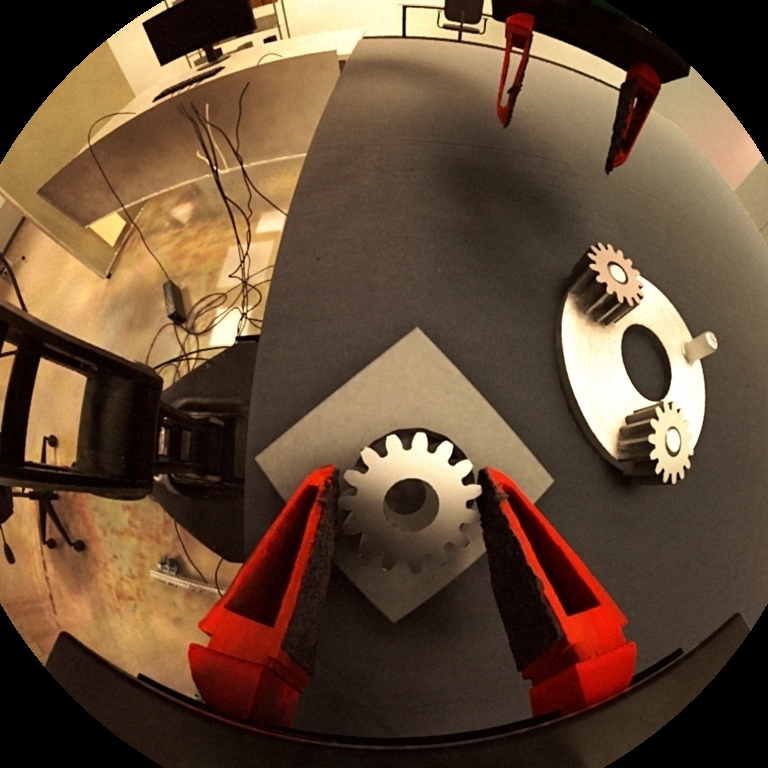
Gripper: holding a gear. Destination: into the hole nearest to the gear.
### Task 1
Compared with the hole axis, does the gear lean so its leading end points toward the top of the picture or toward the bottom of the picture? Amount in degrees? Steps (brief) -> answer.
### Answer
Leading end at (405, 494)
20 mm back along its center line: (409, 502)
If it were straight, that would be at (408, 500)
The difference has a component of 2.1 px toward the bottom of the picture
At about 3.26 px/mm, that's 2.1 / 3.26 = 0.6 mm
Its rear end leans asin(0.6 / 20) = 2° that way, so its leading end points toward the top of the picture
Answer: Up, 2°
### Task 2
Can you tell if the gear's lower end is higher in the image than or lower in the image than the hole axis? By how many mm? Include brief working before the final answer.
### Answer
Leading end at (405, 494), hole at (413, 490)
Gap along the axis ≈ 1.9 mm
Pushed straight in, it lands at (404, 493)
Its miss has a component of 3.7 px toward the bottom of the picture
Scale that way ≈ 2.65 px/mm
Offset = 3.7 / 2.65 = 1.4 mm
Answer: Lower, 1.4 mm
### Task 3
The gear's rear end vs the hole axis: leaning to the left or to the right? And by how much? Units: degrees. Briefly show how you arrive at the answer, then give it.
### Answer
Leading end at (405, 494)
20 mm back along its center line: (409, 502)
If it were straight, that would be at (408, 500)
The difference has a component of 1.6 px to the right
At about 3.36 px/mm, that's 1.6 / 3.36 = 0.5 mm
Its rear end leans asin(0.5 / 20) = 1° that way, so its leading end points to the left
Answer: Right, 1°
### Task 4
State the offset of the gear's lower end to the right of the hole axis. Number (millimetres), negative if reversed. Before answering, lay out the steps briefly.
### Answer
Leading end at (405, 494), hole at (413, 490)
Gap along the axis ≈ 1.9 mm
Pushed straight in, it lands at (404, 493)
Its miss has a component of 8.6 px to the left
Scale that way ≈ 2.71 px/mm
Offset = 8.6 / 2.71 = 3.2 mm
Answer: -3.2
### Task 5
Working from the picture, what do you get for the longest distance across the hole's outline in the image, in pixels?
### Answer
125 px
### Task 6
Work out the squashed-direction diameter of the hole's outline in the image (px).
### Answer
122 px
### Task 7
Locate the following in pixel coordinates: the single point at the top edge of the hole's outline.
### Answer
(412, 427)
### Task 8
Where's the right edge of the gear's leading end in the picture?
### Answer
(462, 492)
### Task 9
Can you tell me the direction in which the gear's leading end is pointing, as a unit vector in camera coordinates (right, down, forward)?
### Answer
[0.00, 0.24, 0.97]
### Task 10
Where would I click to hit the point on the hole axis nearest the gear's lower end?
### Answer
(413, 490)
